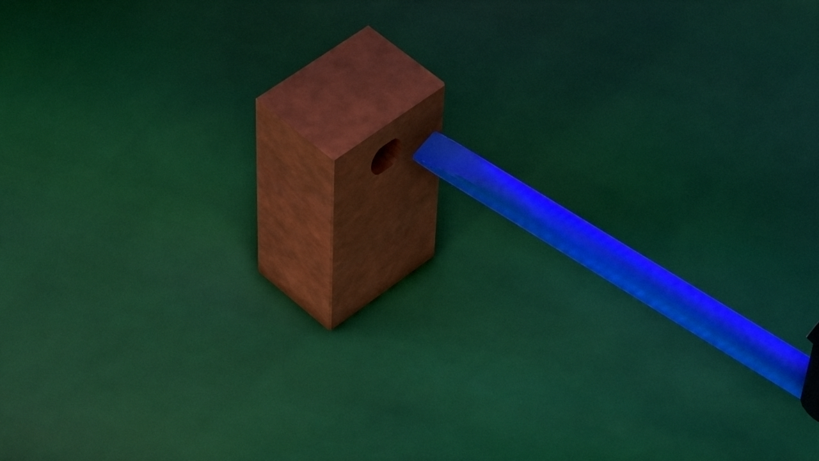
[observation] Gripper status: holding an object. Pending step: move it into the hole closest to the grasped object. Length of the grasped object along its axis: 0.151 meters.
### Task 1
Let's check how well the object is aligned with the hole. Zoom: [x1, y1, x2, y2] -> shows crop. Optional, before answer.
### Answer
[360, 40, 540, 220]
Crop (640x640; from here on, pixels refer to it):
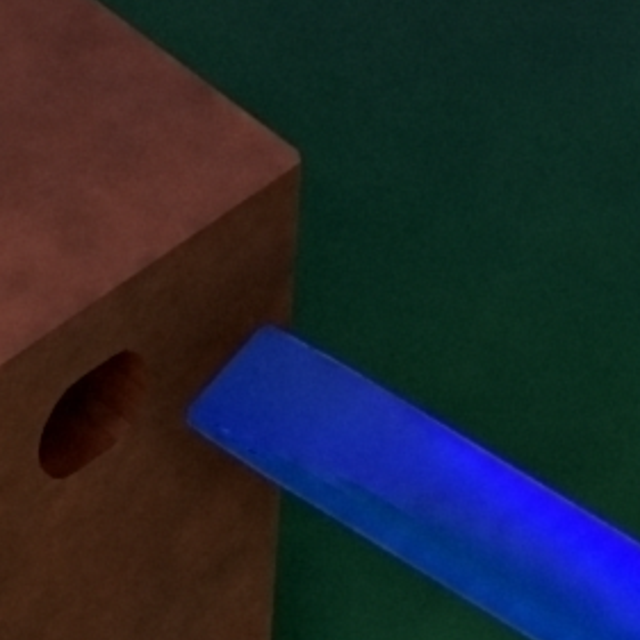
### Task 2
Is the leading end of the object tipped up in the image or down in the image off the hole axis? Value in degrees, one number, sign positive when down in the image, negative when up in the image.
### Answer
+6
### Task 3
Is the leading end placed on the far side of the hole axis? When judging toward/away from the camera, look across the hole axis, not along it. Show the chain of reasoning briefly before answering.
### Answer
Leading end at [224, 371], hole at [93, 414]
Gap along the axis ≈ 6.9 mm
Pushed straight in, it lands at [146, 311]
Its miss has a component of 21.7 px towards the camera
Scale that way ≈ 7.71 px/mm
Offset = 21.7 / 7.71 = 2.8 mm
Final answer: No
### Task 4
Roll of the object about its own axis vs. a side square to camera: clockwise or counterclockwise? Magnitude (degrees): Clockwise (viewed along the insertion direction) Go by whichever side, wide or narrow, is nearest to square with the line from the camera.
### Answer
Clockwise, 23 degrees
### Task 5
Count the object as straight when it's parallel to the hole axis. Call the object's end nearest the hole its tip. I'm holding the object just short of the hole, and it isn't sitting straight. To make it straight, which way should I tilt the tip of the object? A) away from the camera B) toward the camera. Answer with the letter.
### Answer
A
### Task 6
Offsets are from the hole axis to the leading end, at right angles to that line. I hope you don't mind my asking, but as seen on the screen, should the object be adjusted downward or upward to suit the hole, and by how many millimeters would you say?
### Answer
Downward, 7.1 mm
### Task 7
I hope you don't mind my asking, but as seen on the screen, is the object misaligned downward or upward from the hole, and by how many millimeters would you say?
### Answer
Upward, 7.1 mm
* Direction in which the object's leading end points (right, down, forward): [-0.77, -0.49, 0.40]
